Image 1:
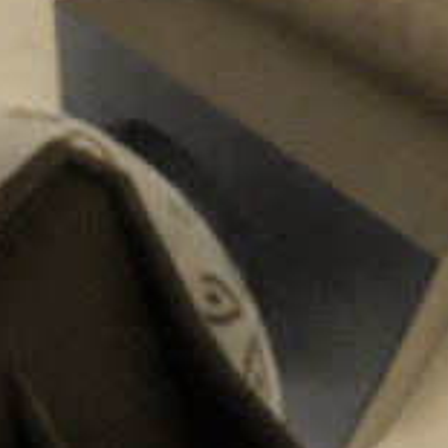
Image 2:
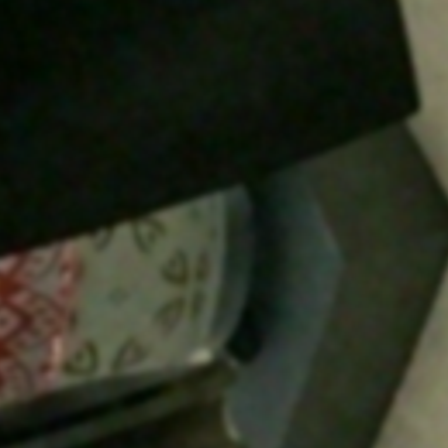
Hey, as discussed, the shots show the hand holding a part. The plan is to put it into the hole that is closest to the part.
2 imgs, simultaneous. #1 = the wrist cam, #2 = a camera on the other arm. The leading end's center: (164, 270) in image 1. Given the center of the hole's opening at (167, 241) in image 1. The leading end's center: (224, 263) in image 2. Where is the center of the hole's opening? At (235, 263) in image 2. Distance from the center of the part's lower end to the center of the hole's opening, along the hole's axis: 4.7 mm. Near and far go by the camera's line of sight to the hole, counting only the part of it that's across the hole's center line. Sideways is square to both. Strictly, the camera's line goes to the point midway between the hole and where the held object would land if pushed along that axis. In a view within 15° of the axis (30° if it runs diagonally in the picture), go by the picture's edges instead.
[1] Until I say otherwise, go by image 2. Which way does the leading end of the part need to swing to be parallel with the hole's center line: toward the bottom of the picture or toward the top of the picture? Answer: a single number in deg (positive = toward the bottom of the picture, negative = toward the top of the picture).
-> -11
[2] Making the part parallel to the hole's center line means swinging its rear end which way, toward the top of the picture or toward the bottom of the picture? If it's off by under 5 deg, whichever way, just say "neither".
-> Down
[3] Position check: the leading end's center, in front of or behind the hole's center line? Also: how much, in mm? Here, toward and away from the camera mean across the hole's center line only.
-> 5.2 mm in front
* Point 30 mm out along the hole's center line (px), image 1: (57, 306)
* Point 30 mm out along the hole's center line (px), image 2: (133, 288)
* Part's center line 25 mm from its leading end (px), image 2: (139, 267)
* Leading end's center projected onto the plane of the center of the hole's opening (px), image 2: (240, 258)
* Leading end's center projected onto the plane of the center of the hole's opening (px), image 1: (180, 261)
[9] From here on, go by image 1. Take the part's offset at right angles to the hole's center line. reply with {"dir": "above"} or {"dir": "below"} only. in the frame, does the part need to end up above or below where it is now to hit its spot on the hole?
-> {"dir": "above"}
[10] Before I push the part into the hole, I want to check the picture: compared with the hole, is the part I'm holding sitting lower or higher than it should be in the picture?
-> lower
